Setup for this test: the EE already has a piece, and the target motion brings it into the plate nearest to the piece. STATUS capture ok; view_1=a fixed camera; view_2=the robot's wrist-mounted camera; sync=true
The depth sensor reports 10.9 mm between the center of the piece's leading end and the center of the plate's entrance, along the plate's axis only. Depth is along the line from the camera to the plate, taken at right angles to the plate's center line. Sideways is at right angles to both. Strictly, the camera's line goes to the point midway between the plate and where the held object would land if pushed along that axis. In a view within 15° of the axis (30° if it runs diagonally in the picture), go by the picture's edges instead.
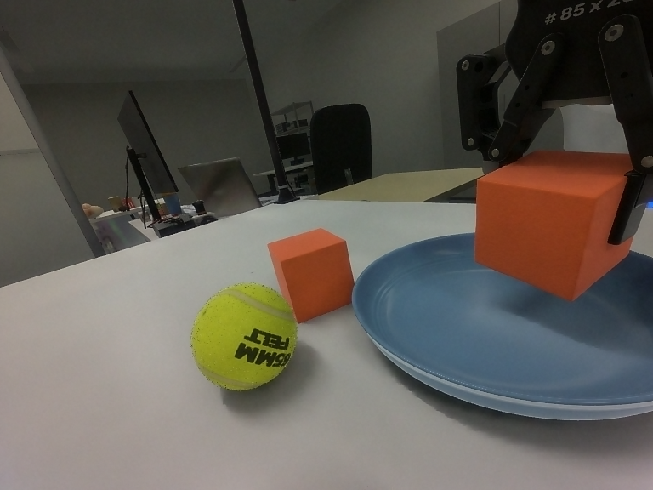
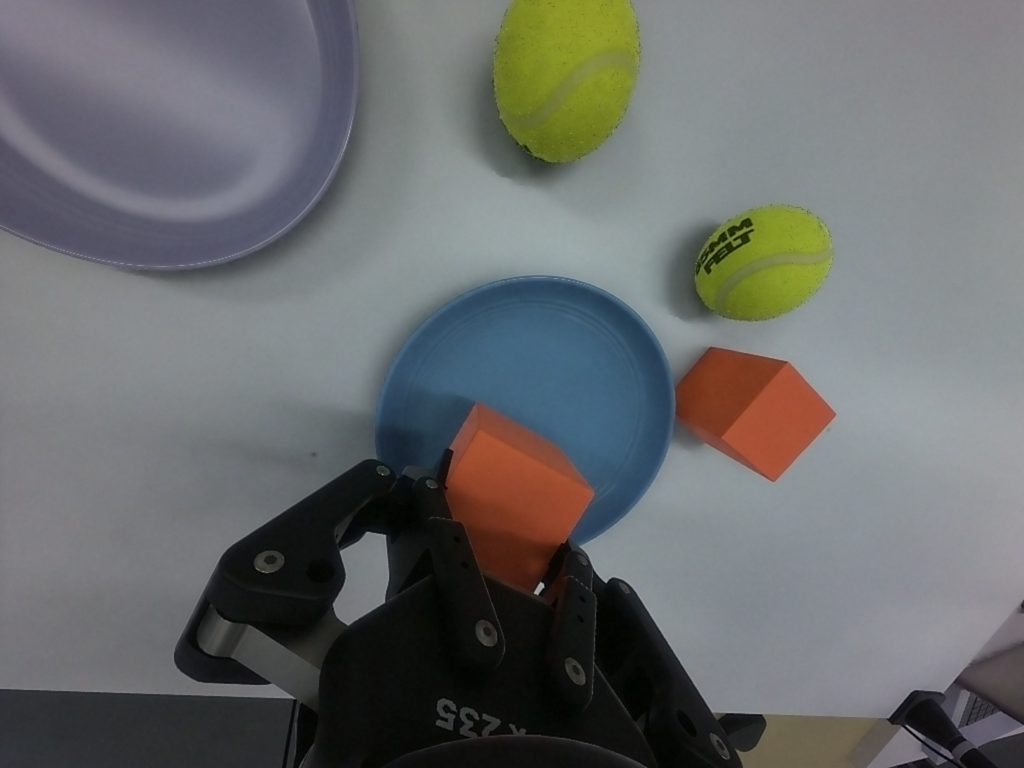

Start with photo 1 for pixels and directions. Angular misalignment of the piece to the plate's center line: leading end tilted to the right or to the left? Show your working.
Leading end at (545, 259)
50 mm back along its center line: (556, 188)
If it were straight, that would be at (549, 184)
The difference has a component of 6.0 px to the right
At about 2.15 px/mm, that's 6.0 / 2.15 = 2.8 mm
Its rear end leans asin(2.8 / 50) = 3° that way, so its leading end points to the left
So: left
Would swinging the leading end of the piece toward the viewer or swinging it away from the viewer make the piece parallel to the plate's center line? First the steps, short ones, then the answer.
If it were straight, the piece would be seen about 66° from end-on
It's seen about 57° from end-on
Its rear end leans 66 - 57 = 9° toward the viewer, so its leading end points away from the viewer
So: toward
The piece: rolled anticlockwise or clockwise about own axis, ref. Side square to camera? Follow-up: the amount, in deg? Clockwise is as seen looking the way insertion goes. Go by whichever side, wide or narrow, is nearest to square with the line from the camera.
clockwise, 24°
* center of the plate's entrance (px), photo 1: (492, 279)
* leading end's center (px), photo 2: (493, 467)
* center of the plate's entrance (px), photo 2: (536, 436)
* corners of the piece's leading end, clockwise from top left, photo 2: (477, 400), (559, 446), (509, 529), (425, 488)
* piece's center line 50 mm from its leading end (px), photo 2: (500, 507)
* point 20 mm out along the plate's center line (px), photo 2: (545, 451)
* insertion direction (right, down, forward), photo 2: [-0.17, -0.27, 0.95]
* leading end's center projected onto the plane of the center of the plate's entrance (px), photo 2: (491, 458)
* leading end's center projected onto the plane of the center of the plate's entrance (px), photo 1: (544, 273)
